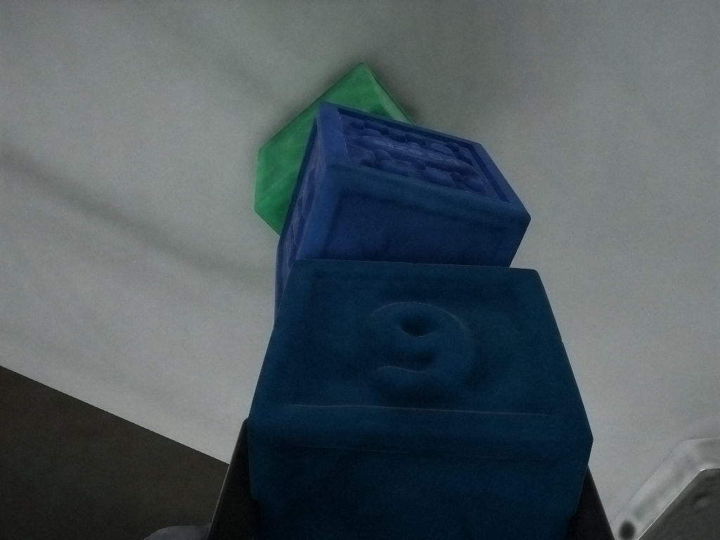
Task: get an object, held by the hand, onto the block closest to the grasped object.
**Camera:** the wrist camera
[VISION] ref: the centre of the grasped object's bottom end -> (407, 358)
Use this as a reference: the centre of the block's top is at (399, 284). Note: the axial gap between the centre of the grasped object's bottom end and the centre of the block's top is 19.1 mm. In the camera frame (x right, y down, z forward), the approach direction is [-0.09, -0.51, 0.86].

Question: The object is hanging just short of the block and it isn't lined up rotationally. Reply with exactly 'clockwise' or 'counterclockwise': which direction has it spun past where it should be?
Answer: counterclockwise

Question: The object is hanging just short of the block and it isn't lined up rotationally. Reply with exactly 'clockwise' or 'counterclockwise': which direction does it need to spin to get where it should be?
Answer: clockwise

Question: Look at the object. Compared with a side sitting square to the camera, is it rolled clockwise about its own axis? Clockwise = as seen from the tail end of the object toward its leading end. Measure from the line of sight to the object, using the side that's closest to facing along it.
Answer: Yes

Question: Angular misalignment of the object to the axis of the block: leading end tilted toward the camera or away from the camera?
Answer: Away

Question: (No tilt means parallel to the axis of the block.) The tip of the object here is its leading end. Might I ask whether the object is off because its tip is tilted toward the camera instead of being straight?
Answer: No

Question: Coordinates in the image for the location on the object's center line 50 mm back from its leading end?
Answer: (410, 528)

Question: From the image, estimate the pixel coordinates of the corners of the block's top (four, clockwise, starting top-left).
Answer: (327, 164), (535, 217), (457, 382), (272, 346)

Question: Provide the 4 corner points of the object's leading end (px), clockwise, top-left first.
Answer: (291, 254), (539, 265), (507, 447), (297, 435)

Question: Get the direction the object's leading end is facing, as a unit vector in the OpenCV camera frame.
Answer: [0.05, -0.50, 0.87]

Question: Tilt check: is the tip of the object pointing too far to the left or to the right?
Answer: right

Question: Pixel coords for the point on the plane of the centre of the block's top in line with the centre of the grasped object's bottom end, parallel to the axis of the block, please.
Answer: (397, 313)

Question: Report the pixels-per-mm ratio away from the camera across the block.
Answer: 3.2

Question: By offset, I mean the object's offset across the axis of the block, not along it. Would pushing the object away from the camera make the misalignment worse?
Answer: Yes

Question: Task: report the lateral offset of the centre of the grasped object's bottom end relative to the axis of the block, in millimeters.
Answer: 9.1 mm
